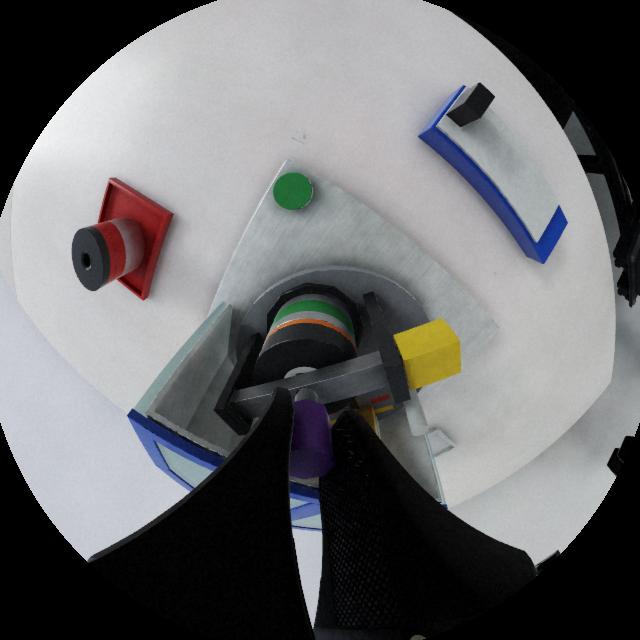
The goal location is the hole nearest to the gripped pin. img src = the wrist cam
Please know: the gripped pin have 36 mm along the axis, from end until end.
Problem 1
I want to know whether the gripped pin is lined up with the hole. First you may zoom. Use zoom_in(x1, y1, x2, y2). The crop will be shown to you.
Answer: zoom_in(220, 340, 360, 480)
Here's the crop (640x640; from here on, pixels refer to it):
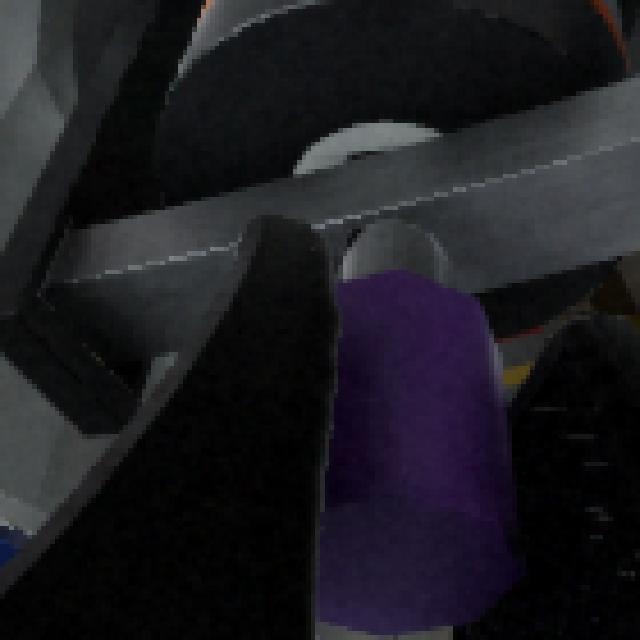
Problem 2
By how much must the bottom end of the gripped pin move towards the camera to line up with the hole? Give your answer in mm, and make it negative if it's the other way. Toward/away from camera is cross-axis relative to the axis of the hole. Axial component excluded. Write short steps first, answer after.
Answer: Leading end at [392, 243], hole at [390, 264]
Gap along the axis ≈ 3.8 mm
Pushed straight in, it lands at [396, 213]
Its miss has a component of 51.5 px nearer to the camera
Scale that way ≈ 7.11 px/mm
Offset = 51.5 / 7.11 = 7.2 mm
Answer: -7.2
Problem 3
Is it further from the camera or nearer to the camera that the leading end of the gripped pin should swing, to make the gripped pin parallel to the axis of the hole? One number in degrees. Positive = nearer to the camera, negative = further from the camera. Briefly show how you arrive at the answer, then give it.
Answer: Leading end at [392, 243]
30 mm back along its center line: [390, 504]
If it were straight, that would be at [355, 538]
The difference has a component of 32.4 px nearer to the camera
At about 6.41 px/mm, that's 32.4 / 6.41 = 5.1 mm
Its back end leans asin(5.1 / 30) = 10° that way, so its leading end points further from the camera
Answer: 10
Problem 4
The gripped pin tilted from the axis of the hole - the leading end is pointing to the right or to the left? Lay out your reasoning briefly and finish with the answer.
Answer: Leading end at [392, 243]
30 mm back along its center line: [390, 504]
If it were straight, that would be at [355, 538]
The difference has a component of 29.9 px to the right
At about 14.56 px/mm, that's 29.9 / 14.56 = 2.1 mm
Its back end leans asin(2.1 / 30) = 4° that way, so its leading end points to the left
Answer: left
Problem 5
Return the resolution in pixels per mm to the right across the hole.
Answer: 10.3
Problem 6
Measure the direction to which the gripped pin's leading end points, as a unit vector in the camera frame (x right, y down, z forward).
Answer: [-0.04, -0.33, 0.94]
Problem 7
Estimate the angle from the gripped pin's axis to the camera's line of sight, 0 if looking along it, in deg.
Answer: 38
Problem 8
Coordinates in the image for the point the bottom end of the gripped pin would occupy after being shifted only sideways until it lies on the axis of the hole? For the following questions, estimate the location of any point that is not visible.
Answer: [386, 293]
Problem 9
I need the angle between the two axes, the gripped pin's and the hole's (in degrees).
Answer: 10
